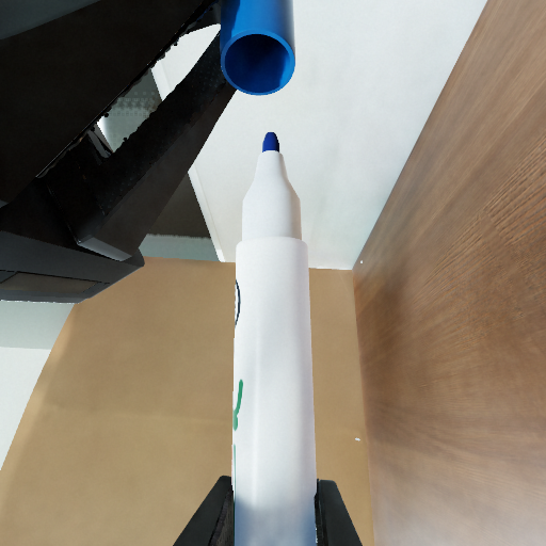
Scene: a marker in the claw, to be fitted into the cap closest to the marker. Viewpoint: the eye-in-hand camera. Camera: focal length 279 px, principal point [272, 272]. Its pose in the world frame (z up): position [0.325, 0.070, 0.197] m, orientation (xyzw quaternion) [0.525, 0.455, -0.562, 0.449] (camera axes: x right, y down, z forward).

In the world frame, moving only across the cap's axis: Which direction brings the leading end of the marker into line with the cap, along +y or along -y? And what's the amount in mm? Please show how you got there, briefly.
Move right ≈ -2.6 mm, along [-0.06, -0.04, -1.00]
Move farther from the camera ≈ -9.6 mm, along [-0.03, -1.00, 0.05]
y: -2.6 × -0.04 + -9.6 × -1.0 = 9.7 mm
Answer: +y, 9.7 mm

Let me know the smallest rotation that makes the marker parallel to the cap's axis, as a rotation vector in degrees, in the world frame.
[0, 0, -1]

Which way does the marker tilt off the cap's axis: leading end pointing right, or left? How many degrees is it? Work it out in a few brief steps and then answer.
Leading end at [270, 132]
50 mm back along its center line: [272, 353]
If it were straight, that would be at [274, 353]
The difference has a component of 1.7 px left
At about 4.87 px/mm, that's 1.7 / 4.87 = 0.3 mm
Its tail end leans asin(0.3 / 50) = 0° that way
Answer: 0°

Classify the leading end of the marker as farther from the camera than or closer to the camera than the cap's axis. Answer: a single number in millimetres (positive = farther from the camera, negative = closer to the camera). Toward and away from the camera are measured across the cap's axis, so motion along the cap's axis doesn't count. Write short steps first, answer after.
Leading end at [270, 132], cap at [258, 66]
Gap along the axis ≈ 8.0 mm
Pushed straight in, it lands at [270, 102]
Its miss has a component of 35.1 px farther from the camera
Scale that way ≈ 3.67 px/mm
Offset = 35.1 / 3.67 = 9.6 mm
Answer: +9.6

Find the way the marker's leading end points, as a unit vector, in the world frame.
[-1.00, 0.01, 0.06]

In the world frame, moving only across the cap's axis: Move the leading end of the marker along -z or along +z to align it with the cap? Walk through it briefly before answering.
Move right ≈ -2.6 mm, along [-0.06, -0.04, -1.00]
Move farther from the camera ≈ -9.6 mm, along [-0.03, -1.00, 0.05]
z: -2.6 × -1.0 + -9.6 × 0.05 = 2.1 mm
Answer: +z

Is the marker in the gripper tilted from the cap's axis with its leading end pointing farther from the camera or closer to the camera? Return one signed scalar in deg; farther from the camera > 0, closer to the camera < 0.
+1
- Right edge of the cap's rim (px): [291, 66]
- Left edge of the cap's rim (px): [224, 66]
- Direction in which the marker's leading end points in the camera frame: [-0.01, -0.98, 0.17]
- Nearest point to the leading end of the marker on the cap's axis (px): [258, 101]
